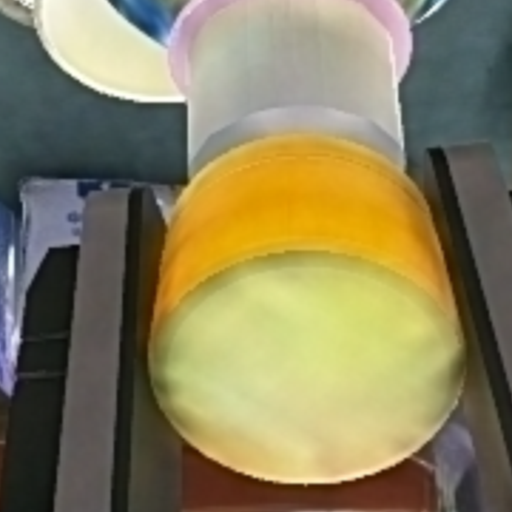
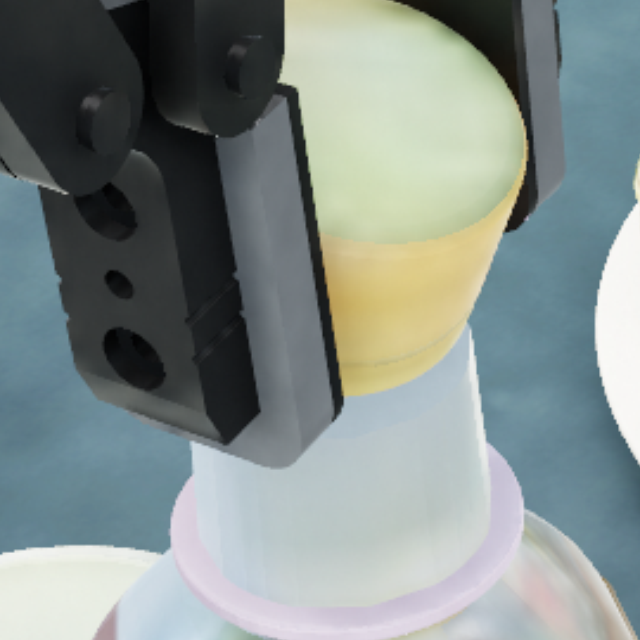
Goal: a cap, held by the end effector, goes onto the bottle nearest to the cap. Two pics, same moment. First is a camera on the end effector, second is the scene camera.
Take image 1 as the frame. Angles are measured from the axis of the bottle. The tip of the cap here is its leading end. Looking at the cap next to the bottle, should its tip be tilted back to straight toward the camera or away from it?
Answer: Its tip should be tilted back toward the camera.

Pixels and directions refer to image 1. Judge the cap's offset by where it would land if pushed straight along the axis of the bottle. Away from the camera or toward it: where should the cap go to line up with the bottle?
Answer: Toward it
